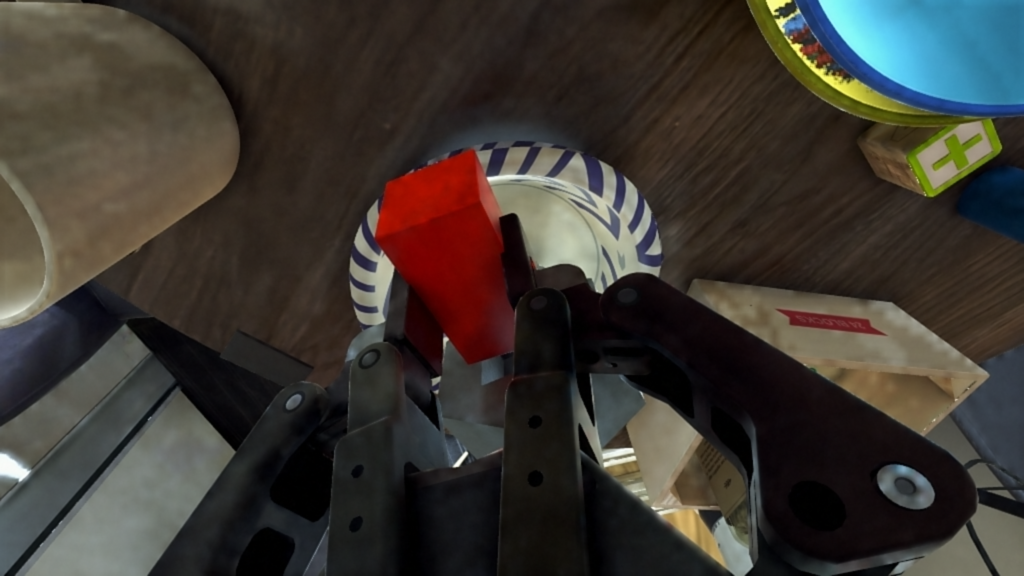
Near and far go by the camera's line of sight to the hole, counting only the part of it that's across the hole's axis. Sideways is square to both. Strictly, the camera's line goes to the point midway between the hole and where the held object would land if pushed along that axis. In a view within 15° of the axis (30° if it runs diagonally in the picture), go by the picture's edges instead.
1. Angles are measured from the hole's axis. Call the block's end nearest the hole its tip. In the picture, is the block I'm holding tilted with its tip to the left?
Yes
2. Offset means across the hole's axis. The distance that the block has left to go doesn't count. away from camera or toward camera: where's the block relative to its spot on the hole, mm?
away from camera, 1.8 mm
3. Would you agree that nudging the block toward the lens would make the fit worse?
No
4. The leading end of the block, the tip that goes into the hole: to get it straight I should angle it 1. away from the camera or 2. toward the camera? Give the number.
2
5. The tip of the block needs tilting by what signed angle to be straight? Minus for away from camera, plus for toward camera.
+13°
